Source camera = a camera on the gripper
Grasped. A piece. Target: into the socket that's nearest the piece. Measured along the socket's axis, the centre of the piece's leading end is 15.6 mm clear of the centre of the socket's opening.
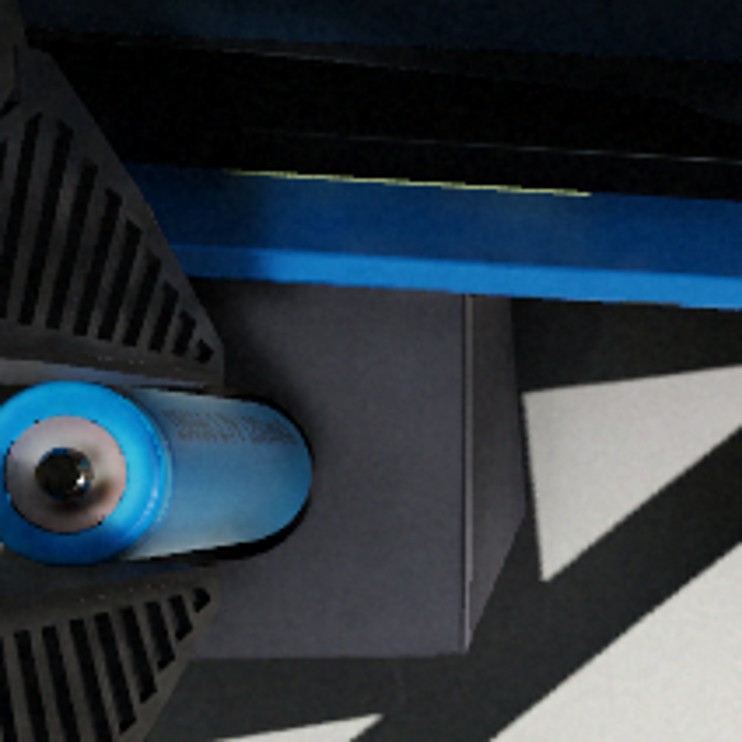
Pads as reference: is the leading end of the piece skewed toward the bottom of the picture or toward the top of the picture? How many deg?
0°
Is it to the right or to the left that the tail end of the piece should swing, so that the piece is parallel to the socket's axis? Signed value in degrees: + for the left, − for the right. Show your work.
Leading end at [240, 471]
50 mm back along its center line: [119, 473]
If it were straight, that would be at [172, 470]
The difference has a component of 53.1 px to the left
At about 10.08 px/mm, that's 53.1 / 10.08 = 5.3 mm
Its tail end leans asin(5.3 / 50) = 6° that way, so its leading end points to the right
So: -6
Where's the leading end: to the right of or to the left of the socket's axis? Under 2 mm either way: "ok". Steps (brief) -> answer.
Leading end at [240, 471], socket at [226, 474]
Gap along the axis ≈ 15.6 mm
Pushed straight in, it lands at [256, 471]
Its miss has a component of 29.7 px to the right
Scale that way ≈ 7.63 px/mm
Offset = 29.7 / 7.63 = 3.9 mm
So: right
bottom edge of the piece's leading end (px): [240, 541]
